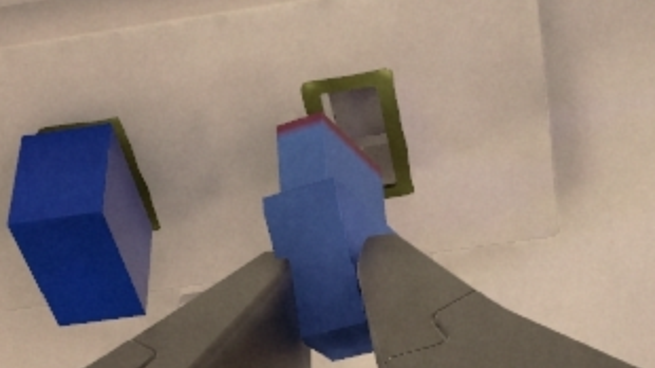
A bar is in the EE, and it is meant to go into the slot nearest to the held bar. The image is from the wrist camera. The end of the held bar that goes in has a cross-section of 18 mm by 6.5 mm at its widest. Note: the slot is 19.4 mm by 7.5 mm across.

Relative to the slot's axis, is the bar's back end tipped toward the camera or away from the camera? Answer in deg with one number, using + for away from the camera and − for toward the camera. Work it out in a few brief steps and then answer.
Leading end at [330, 148]
20 mm back along its center line: [344, 294]
If it were straight, that would be at [336, 270]
The difference has a component of 29.4 px away from the camera
At about 5.36 px/mm, that's 29.4 / 5.36 = 5.5 mm
Its back end leans asin(5.5 / 20) = 16° that way, so its leading end points toward the camera
Answer: 16
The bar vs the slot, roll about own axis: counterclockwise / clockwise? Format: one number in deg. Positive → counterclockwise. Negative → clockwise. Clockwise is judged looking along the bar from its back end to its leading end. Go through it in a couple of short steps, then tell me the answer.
Across its leading end, its midline runs from [307, 154] to [352, 141]
Matched to the slot, that would run from [305, 151] to [354, 144]
So it's rolled about 17° counterclockwise
Answer: 17
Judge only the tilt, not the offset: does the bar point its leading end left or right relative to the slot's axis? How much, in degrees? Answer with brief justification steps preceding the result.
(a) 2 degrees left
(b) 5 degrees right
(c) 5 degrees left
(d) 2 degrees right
Leading end at [330, 148]
20 mm back along its center line: [344, 294]
If it were straight, that would be at [336, 270]
The difference has a component of 6.5 px right
At about 8.44 px/mm, that's 6.5 / 8.44 = 0.8 mm
Its back end leans asin(0.8 / 20) = 2° that way, so its leading end points left
Answer: a
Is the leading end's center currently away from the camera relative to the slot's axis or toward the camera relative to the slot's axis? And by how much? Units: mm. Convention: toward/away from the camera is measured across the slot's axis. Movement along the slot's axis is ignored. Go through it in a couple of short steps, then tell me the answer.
Leading end at [330, 148], slot at [359, 142]
Gap along the axis ≈ 5.0 mm
Pushed straight in, it lands at [328, 120]
Its miss has a component of 23.5 px toward the camera
Scale that way ≈ 5.41 px/mm
Offset = 23.5 / 5.41 = 4.3 mm
Answer: Toward, 4.3 mm
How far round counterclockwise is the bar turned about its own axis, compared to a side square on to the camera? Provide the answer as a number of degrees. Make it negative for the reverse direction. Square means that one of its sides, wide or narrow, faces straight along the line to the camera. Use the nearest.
23
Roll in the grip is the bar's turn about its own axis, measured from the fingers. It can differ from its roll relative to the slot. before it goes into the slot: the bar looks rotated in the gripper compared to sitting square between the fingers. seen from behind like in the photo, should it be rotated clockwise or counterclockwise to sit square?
clockwise
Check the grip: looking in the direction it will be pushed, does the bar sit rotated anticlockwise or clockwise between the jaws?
It sits rotated anticlockwise between the jaws.
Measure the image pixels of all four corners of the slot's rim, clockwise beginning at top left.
[318, 94], [376, 85], [398, 187], [343, 195]
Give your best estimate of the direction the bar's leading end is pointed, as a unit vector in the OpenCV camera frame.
[-0.07, -0.86, 0.51]
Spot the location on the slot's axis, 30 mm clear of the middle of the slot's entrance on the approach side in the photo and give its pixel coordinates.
[372, 325]
